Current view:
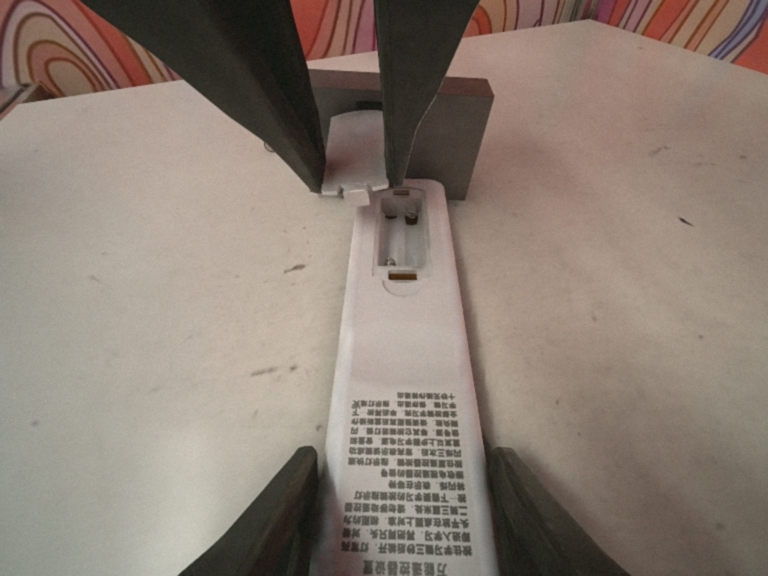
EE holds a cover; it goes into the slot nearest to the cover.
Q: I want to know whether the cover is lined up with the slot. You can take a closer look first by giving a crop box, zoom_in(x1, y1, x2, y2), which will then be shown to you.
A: zoom_in(260, 80, 460, 280)
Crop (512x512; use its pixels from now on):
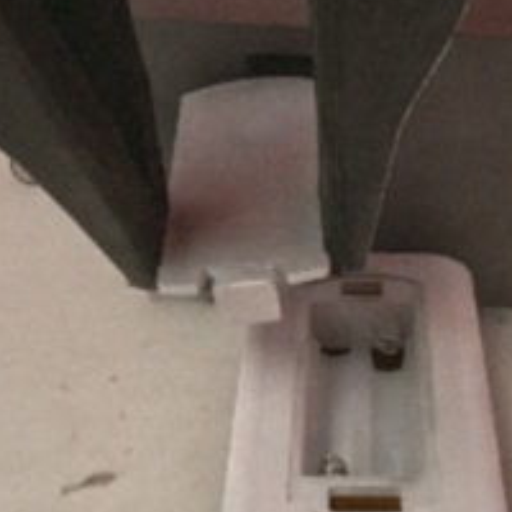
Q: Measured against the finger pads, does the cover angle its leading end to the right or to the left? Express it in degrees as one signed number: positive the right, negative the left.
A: 0
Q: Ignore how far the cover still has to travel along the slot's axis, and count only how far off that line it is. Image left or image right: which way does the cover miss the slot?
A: Image left
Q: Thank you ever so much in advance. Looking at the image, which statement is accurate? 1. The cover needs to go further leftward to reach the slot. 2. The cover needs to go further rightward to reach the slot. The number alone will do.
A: 2
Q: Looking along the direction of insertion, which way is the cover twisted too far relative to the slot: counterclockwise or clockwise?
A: counterclockwise
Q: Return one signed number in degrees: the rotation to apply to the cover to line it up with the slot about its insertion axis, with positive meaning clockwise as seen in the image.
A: 8
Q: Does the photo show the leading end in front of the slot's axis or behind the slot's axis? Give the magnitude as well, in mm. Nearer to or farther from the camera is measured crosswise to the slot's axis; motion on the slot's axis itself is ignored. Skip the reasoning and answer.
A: 4.8 mm behind
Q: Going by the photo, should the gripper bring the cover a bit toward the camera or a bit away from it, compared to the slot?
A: A bit toward the camera, 4.8 mm.
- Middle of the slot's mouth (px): [318, 72]
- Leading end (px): [248, 85]
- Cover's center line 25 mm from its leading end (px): [246, 153]
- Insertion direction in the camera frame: [0.05, -0.79, 0.62]
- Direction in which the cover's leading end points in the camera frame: [-0.04, -0.80, 0.59]
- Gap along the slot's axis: 1.3 mm
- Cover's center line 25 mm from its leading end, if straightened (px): [233, 149]
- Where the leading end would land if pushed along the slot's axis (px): [249, 82]
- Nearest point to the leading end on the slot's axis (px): [318, 75]
